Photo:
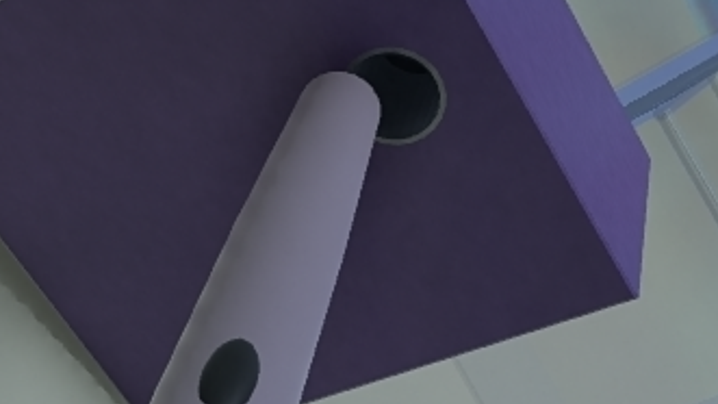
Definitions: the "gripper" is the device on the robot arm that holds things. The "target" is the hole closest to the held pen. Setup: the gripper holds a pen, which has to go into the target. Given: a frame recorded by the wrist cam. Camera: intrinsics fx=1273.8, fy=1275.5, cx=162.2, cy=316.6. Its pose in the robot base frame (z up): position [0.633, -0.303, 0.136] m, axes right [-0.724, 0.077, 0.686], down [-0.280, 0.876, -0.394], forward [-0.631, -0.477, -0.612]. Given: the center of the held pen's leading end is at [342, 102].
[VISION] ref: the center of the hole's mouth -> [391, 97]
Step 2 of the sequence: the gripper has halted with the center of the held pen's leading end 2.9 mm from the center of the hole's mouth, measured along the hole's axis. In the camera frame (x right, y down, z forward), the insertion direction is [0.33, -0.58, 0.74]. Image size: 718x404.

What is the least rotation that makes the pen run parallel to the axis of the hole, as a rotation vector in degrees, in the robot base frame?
[-4, 2, 0]
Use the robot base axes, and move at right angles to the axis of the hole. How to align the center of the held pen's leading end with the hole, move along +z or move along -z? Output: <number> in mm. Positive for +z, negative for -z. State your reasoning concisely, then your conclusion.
Move right ≈ 5.3 mm, along [-0.72, 0.47, 0.51]
Move farther from the camera ≈ -1.8 mm, along [-0.43, 0.27, -0.86]
z: 5.3 × 0.51 + -1.8 × -0.86 = 4.3 mm
Answer: 4.3
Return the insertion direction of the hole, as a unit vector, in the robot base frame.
[-0.54, -0.84, 0.00]
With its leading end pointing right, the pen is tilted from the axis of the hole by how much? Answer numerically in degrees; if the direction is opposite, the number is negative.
-2
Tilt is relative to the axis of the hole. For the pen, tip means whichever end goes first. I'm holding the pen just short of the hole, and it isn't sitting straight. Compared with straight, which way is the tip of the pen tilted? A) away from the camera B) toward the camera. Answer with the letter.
A
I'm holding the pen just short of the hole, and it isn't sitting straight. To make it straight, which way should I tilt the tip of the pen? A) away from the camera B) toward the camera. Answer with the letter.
B
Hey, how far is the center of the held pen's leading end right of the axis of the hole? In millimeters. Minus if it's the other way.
-5.3
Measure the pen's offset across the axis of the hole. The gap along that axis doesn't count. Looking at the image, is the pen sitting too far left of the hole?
Yes
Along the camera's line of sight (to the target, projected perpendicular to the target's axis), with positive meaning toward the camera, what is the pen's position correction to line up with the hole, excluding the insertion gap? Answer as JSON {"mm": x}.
{"mm": 1.8}
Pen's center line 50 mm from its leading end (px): [253, 333]
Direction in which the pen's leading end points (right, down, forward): [0.27, -0.56, 0.79]
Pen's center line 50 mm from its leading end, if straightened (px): [223, 348]
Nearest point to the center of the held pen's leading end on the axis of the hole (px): [387, 108]
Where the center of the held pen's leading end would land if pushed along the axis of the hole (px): [347, 92]
